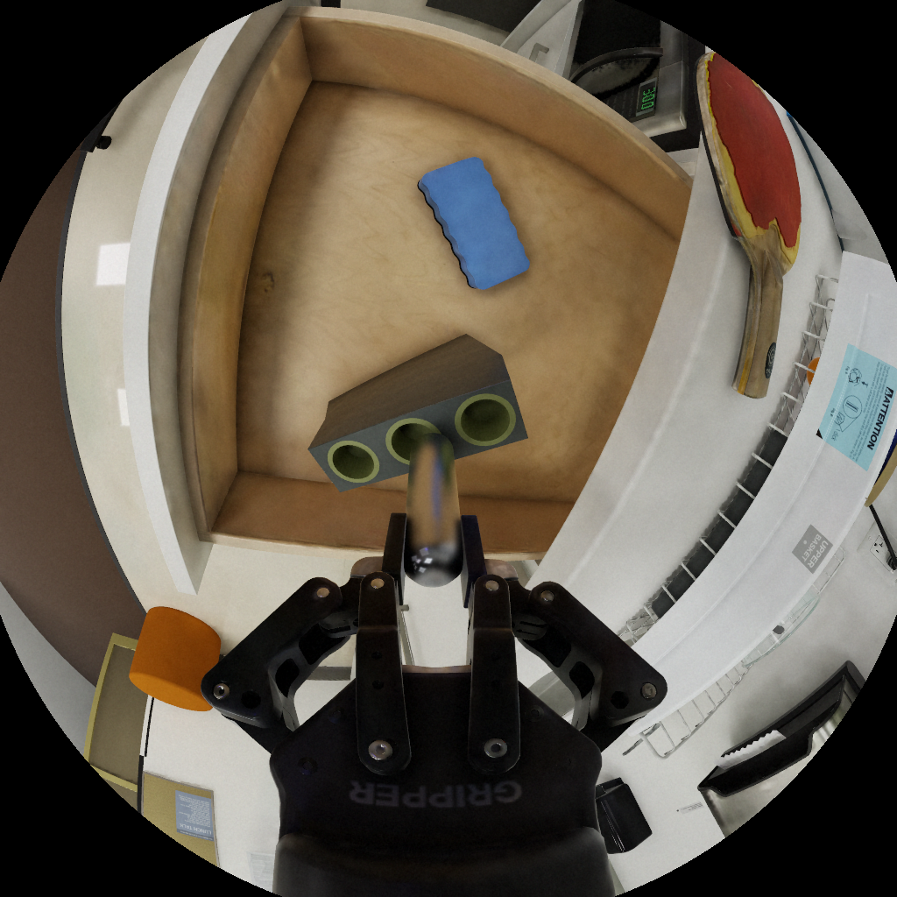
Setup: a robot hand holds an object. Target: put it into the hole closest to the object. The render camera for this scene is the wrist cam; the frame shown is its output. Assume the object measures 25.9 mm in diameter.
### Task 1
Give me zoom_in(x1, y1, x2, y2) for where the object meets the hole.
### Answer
zoom_in(290, 410, 520, 640)
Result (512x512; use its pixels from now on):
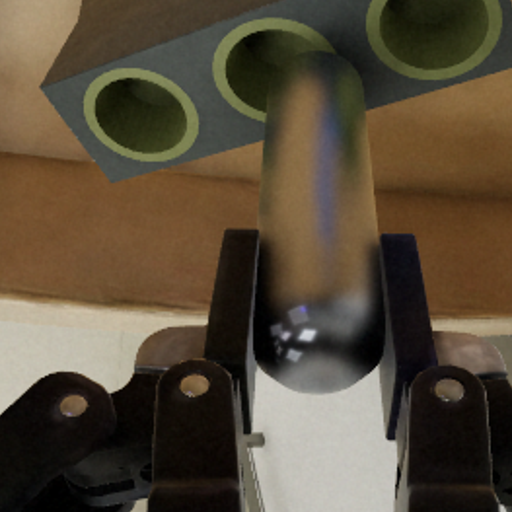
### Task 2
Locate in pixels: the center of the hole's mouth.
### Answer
(276, 73)
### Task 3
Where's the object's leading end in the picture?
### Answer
(315, 88)
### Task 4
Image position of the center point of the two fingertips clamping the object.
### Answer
(318, 266)
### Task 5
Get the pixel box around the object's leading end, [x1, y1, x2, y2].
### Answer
[269, 48, 362, 125]
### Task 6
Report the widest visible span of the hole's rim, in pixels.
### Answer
104
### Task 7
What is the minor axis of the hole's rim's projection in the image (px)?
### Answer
84
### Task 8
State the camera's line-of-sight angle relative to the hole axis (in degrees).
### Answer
36
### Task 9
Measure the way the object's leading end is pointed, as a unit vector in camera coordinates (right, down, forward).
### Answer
[-0.05, -0.54, 0.84]
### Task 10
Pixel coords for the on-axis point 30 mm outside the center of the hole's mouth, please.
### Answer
(264, 143)
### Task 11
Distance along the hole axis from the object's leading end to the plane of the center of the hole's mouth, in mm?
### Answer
6.1 mm
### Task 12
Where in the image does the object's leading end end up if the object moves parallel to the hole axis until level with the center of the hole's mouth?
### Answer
(317, 75)
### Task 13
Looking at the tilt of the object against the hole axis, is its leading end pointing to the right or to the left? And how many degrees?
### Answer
3° left
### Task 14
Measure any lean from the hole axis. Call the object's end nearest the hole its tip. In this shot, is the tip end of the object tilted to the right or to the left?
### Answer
It's tilted to the left.
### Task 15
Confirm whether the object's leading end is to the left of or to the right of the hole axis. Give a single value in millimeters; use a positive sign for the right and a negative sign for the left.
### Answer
+11.3
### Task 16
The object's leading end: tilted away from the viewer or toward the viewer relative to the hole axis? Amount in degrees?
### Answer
4° away
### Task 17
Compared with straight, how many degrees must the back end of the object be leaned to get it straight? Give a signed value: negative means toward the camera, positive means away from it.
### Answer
+4°
